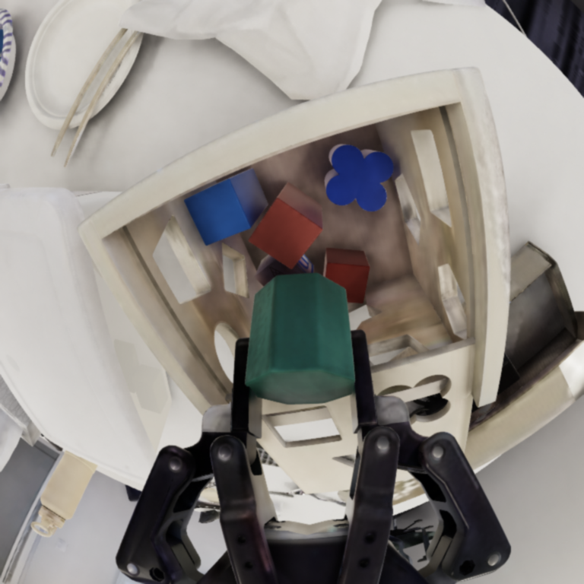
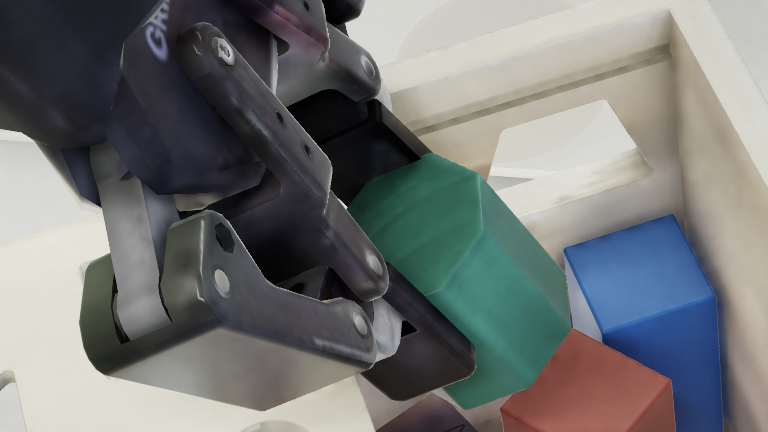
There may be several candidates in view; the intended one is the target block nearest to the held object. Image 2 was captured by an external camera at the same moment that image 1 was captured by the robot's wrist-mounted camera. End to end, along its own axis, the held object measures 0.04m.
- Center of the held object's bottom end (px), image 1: [301, 302]
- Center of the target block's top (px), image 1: [284, 235]
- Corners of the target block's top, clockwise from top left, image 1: [276, 196], [323, 229], [291, 270], [246, 241]
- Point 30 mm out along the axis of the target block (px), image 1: [276, 257]
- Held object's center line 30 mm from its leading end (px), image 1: [301, 366]
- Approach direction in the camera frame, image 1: [0.09, -0.49, 0.87]
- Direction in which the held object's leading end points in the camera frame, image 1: [0.02, -0.79, 0.62]
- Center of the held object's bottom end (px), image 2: [492, 329]
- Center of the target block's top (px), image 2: [585, 393]
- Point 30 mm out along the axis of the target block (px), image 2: [575, 313]
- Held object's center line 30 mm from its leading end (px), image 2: [424, 256]
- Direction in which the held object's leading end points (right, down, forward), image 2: [0.51, 0.55, 0.66]
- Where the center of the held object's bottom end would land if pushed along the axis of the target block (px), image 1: [305, 265]

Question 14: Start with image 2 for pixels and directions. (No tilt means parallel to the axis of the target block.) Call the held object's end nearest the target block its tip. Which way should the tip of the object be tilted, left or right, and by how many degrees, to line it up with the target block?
Left, 23 degrees

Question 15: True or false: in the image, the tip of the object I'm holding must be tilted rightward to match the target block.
False

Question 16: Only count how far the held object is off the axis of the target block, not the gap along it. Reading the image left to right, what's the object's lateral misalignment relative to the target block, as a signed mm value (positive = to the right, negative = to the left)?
-19 mm

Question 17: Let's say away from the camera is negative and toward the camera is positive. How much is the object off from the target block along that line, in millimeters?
+9 mm

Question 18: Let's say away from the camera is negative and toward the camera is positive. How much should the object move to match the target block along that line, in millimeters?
-9 mm

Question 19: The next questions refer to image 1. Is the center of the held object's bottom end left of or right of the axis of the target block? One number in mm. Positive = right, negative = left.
14

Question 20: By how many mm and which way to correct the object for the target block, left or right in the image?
14 mm left
